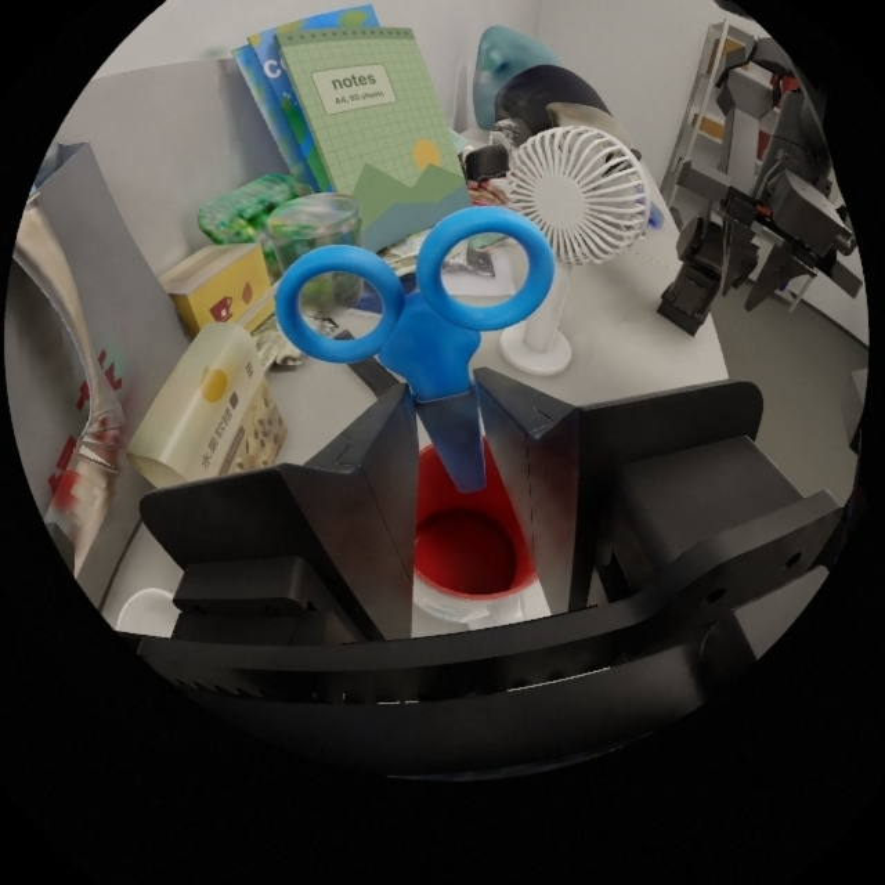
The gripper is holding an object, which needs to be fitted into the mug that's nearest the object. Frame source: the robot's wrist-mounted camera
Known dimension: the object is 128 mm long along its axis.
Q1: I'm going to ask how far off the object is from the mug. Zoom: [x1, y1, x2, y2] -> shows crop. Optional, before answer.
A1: [260, 330, 630, 700]
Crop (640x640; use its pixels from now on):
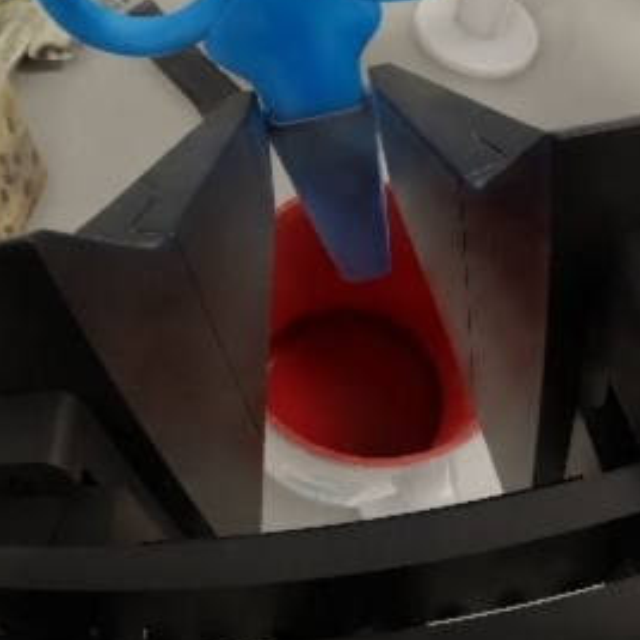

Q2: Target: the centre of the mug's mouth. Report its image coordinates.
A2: x=378, y=311

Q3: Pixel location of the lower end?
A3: x=366, y=271

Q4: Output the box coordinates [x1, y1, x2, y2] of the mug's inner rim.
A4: [228, 186, 520, 458]

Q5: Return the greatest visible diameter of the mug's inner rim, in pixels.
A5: 295 px

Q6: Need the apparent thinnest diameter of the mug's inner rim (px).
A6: 269 px

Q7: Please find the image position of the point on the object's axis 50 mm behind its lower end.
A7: x=337, y=171

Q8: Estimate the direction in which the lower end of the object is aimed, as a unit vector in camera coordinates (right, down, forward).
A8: [0.19, 0.50, 0.85]

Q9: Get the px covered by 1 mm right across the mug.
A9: 3.9

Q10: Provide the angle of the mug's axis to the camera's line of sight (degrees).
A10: 24°

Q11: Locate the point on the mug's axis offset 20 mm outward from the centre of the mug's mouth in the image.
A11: x=389, y=277

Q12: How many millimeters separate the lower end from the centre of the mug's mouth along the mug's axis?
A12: 0.6 mm

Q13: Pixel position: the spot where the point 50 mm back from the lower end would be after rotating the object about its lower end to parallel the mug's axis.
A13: x=396, y=160

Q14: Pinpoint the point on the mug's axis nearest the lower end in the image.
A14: x=378, y=310

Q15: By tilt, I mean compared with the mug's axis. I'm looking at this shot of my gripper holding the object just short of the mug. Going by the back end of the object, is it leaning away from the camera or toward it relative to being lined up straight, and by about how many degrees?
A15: Toward the camera, 7°

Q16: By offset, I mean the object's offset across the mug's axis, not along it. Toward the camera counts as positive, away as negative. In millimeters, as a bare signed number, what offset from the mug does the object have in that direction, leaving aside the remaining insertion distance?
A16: -9.7

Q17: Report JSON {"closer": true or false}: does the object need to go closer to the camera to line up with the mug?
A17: {"closer": true}

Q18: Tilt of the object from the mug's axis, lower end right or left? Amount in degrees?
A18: right, 12°

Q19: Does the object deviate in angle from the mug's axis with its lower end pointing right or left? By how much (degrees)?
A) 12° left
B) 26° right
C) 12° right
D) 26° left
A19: C

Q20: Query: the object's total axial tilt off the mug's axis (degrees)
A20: 14°
